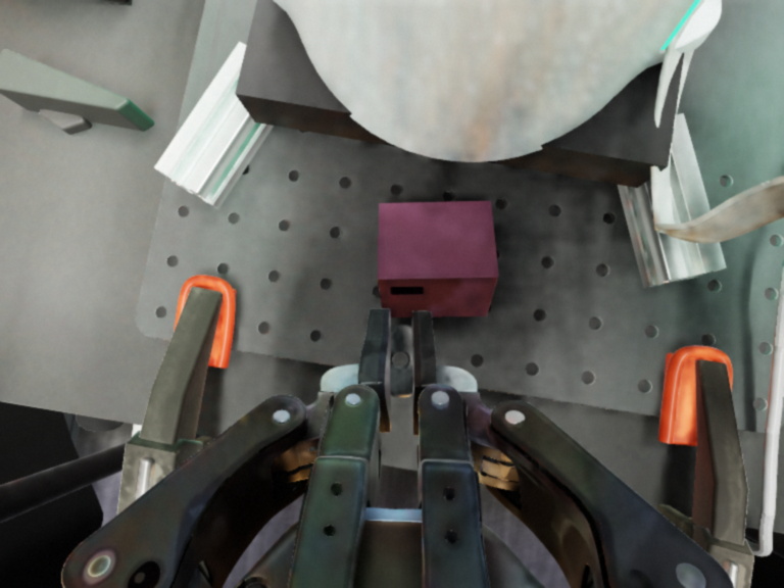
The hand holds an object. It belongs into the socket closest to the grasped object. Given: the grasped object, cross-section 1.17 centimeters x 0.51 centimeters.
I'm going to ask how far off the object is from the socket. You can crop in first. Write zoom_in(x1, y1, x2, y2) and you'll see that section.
zoom_in(270, 200, 490, 420)
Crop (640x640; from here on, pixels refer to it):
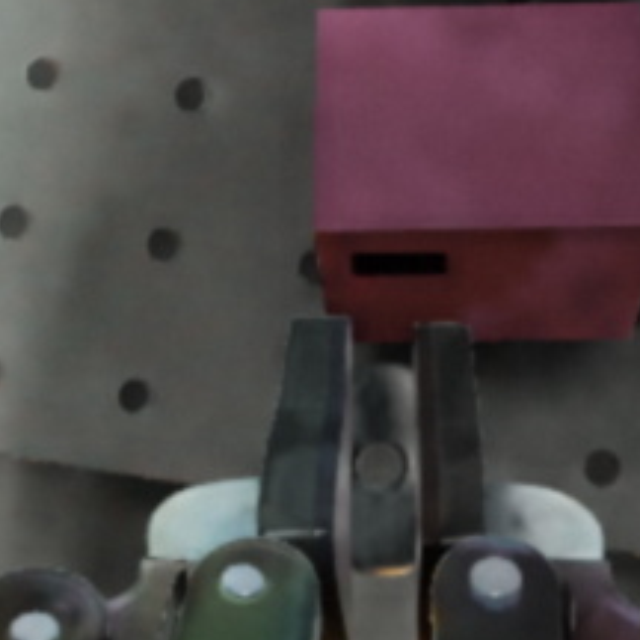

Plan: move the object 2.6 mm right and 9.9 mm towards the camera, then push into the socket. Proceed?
No. That move goes the wrong way. Tilt the object's back end 8° towards the camera, pivoting on its leading end. Move the object 2.6 mm right and 9.9 mm away from the camera. Then guide it straight in.
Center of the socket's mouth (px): (398, 264)
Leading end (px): (379, 366)
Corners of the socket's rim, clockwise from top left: (349, 253), (447, 251), (446, 274), (352, 276)
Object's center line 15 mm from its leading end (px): (380, 486)
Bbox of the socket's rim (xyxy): [349, 251, 447, 276]
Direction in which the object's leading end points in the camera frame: [0.00, -0.94, 0.33]
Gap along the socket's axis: 19.7 mm
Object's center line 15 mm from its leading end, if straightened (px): (379, 481)
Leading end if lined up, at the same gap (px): (399, 397)
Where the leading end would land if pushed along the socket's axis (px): (379, 229)
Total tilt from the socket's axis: 8°
